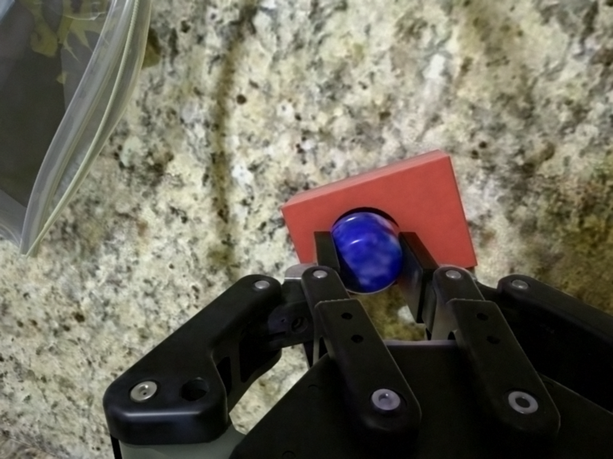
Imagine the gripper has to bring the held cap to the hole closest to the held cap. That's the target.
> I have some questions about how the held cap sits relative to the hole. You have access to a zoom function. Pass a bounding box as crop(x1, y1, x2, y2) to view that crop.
crop(300, 150, 460, 310)
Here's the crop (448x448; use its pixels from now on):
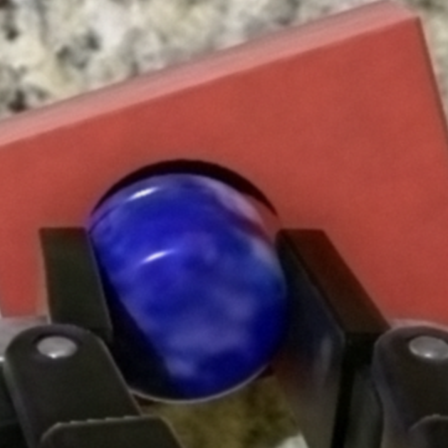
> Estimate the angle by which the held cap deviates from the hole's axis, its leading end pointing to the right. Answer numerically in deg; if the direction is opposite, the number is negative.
-11.8
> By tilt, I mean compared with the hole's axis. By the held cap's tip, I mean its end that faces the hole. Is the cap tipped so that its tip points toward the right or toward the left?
Its tip points toward the left.
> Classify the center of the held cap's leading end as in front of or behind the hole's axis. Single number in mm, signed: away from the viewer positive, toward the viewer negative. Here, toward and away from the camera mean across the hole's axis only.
-3.0
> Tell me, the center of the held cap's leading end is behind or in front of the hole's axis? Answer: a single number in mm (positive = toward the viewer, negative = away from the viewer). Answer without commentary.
3.0
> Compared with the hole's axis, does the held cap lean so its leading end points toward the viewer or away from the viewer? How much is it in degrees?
14.3° toward
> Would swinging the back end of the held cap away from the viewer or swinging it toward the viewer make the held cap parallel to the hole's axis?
toward
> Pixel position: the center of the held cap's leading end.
[171, 259]
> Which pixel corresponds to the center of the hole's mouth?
[183, 259]
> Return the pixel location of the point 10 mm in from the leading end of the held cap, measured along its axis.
[180, 295]
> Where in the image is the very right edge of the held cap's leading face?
[268, 260]
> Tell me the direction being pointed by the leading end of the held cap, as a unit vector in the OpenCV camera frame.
[-0.02, -0.51, 0.86]
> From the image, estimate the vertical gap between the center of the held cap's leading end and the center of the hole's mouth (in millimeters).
9.9
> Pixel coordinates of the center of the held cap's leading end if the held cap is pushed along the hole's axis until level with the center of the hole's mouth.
[174, 241]
